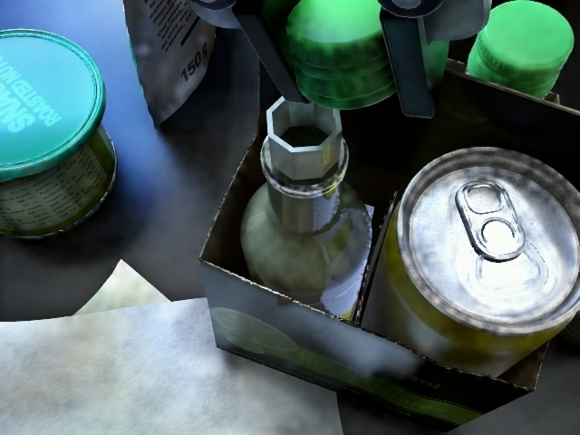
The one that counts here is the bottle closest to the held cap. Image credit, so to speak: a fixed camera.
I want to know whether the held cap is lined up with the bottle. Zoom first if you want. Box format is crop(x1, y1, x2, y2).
crop(200, 0, 470, 270)
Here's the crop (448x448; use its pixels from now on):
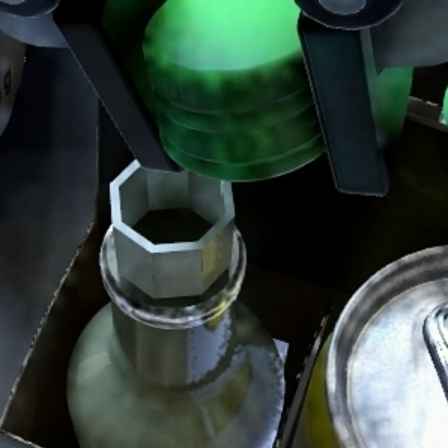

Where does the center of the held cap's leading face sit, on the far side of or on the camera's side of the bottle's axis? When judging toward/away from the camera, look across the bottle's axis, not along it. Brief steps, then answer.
Leading end at (254, 128), bottle at (172, 198)
Gap along the axis ≈ 19.0 mm
Pushed straight on, it lands at (246, 208)
Its miss has a component of 7.5 px towards the camera
Scale that way ≈ 5.24 px/mm
Offset = 7.5 / 5.24 = 1.4 mm
So: camera's side

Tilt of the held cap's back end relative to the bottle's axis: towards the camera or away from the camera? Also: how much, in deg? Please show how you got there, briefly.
If it were straight, the held cap would be seen about 40° from end-on
It's seen about 54° from end-on
Its back end leans 54 - 40 = 14° away from the camera, so its leading end points towards the camera
So: 14° away

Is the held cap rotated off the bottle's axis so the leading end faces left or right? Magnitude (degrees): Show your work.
Leading end at (254, 128)
10 mm back along its center line: (245, 66)
If it were straight, that would be at (259, 77)
The difference has a component of 14.0 px left
At about 7.69 px/mm, that's 14.0 / 7.69 = 1.8 mm
Its back end leans asin(1.8 / 10) = 10° that way, so its leading end points right
So: 10° right
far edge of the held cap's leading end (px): (257, 74)
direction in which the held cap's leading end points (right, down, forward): [0.20, 0.64, 0.75]
